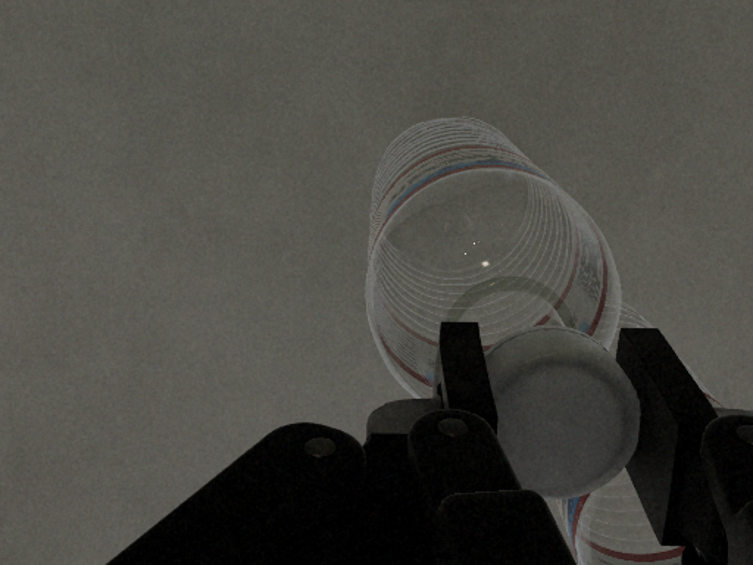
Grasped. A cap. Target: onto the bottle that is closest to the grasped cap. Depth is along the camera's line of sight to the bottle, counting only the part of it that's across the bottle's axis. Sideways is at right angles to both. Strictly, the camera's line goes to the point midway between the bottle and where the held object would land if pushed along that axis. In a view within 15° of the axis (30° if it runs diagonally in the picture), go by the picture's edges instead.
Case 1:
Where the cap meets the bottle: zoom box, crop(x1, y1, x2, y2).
crop(360, 120, 690, 450)
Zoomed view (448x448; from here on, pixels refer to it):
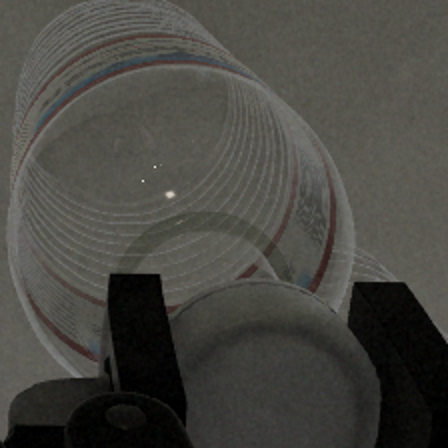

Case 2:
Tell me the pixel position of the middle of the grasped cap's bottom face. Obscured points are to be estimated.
(251, 377)

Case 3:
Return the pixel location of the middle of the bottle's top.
(202, 303)

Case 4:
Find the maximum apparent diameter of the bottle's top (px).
188 px

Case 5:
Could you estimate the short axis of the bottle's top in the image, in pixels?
173 px

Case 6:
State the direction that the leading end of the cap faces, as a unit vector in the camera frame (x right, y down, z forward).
[0.01, -0.20, 0.98]

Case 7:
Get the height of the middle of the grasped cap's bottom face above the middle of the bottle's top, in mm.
30.8 mm

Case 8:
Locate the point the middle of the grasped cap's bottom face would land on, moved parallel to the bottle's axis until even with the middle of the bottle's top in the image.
(217, 298)

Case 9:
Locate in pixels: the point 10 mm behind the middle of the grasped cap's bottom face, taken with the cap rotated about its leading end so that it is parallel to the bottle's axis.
(265, 409)

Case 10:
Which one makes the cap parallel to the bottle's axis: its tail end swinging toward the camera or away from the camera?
away
